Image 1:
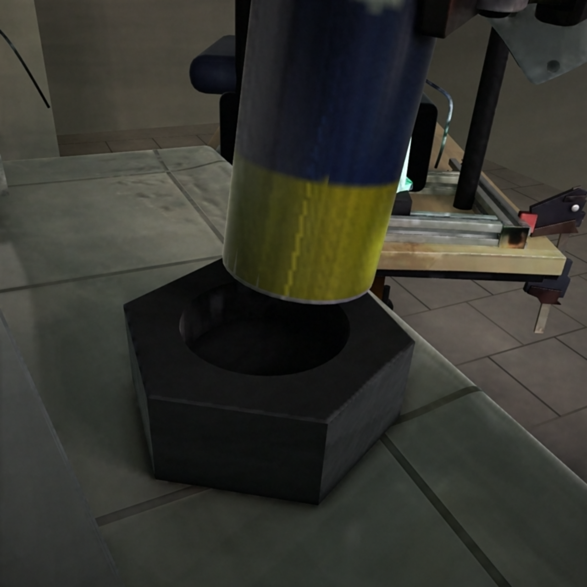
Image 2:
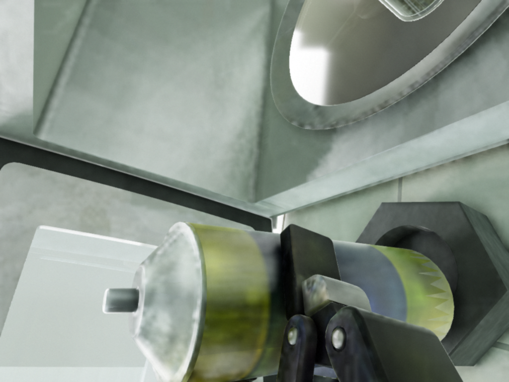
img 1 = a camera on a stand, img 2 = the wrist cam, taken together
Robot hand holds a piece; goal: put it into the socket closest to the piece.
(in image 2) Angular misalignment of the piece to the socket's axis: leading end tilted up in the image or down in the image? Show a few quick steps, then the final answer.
Leading end at [403, 297]
50 mm back along its center line: [345, 297]
If it were straight, that would be at [346, 285]
The difference has a component of 11.7 px down in the image
At about 1.99 px/mm, that's 11.7 / 1.99 = 5.9 mm
Its back end leans asin(5.9 / 50) = 7° that way, so its leading end points up in the image
=> up
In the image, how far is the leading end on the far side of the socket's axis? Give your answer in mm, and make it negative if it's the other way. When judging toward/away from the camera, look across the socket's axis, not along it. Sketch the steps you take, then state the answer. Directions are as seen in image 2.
Image 2: leading end at [403, 297], socket at [406, 271]
Image 1: leading end at [297, 266], socket at [265, 321]
Let g be the gap along the axis, d the offset away from image 2's camera, and s the offset downward in image 2
s ≈ 15.9 mm
In image 2 it looks -1.0 mm out along the axis: 0.54 g + 0.84 d - 0.05 s = -1.0
In image 1 it looks 20.9 mm out along the axis: 0.83 g - 0.53 d + 0.19 s = 20.9
Solving: g = 15.2 mm, d = -10.0 mm
=> -10.0
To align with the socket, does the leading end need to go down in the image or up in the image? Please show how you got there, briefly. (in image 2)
Leading end at [403, 297], socket at [406, 271]
Gap along the axis ≈ 15.2 mm
Pushed straight in, it lands at [418, 299]
Its miss has a component of 25.3 px down in the image
Scale that way ≈ 1.6 px/mm
Offset = 25.3 / 1.6 = 15.8 mm
=> up
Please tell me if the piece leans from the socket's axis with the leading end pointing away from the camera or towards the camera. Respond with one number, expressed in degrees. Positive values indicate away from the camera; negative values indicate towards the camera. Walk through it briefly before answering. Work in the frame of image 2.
Leading end at [403, 297]
50 mm back along its center line: [345, 297]
If it were straight, that would be at [346, 285]
The difference has a component of 0.5 px towards the camera
At about 1.55 px/mm, that's 0.5 / 1.55 = 0.3 mm
Its back end leans asin(0.3 / 50) = 0° that way
=> 0
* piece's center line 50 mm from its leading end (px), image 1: [322, 134]
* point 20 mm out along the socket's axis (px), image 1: [267, 273]
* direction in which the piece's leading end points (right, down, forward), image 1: [-0.16, 0.87, 0.47]
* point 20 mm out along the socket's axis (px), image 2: [387, 266]
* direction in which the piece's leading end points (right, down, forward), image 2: [0.84, 0.17, 0.51]
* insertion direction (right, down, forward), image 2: [0.82, 0.28, 0.49]
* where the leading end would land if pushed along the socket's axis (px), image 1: [295, 301]
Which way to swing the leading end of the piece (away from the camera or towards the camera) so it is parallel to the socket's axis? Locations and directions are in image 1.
away
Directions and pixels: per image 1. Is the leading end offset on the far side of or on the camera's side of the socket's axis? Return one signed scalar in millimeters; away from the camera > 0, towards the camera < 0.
15.2
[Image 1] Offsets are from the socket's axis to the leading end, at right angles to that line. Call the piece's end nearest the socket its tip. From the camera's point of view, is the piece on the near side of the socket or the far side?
The far side.
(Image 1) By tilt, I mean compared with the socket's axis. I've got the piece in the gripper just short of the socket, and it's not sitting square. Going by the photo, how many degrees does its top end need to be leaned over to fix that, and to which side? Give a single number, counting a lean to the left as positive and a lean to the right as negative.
6°
